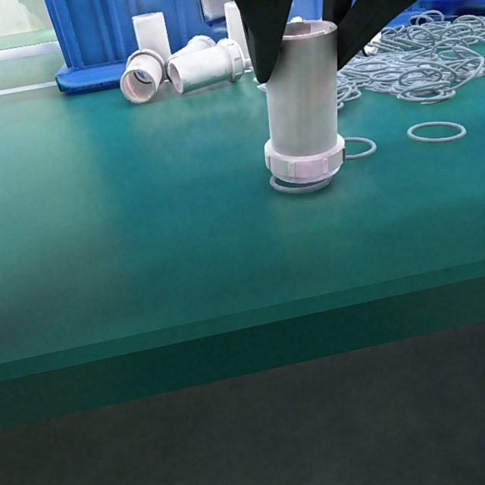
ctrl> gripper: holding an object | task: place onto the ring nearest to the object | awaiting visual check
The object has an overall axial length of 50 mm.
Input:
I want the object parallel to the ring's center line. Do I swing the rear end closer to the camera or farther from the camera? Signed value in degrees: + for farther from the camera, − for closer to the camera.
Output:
4

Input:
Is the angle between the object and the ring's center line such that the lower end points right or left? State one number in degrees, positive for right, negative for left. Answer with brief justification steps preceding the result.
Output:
Lower end at [305, 167]
50 mm back along its center line: [298, 29]
If it were straight, that would be at [294, 28]
The difference has a component of 3.6 px right
At about 3.06 px/mm, that's 3.6 / 3.06 = 1.2 mm
Its rear end leans asin(1.2 / 50) = 1° that way, so its lower end points left
Answer: -1

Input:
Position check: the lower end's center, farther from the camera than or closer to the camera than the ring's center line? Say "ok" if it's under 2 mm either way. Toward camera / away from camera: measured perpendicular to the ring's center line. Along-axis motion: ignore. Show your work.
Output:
Lower end at [305, 167], ring at [300, 176]
Gap along the axis ≈ 3.2 mm
Pushed straight on, it lands at [305, 175]
Its miss has a component of 0.5 px farther from the camera
Scale that way ≈ 1.02 px/mm
Offset = 0.5 / 1.02 = 0.5 mm
Answer: ok

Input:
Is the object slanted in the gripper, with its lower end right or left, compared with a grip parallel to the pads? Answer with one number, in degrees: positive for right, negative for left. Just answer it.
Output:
1

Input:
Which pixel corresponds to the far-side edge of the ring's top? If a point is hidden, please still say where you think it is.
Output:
[299, 164]

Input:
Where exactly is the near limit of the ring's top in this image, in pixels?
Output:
[301, 189]

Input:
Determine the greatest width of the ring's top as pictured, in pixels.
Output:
63

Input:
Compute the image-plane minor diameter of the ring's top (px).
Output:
25

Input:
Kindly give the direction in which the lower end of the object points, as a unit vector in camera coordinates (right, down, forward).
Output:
[0.12, 0.82, 0.57]

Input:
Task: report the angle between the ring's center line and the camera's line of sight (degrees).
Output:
67

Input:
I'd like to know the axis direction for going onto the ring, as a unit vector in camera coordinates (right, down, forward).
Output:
[0.13, 0.85, 0.50]

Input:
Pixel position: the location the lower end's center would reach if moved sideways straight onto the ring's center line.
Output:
[300, 168]
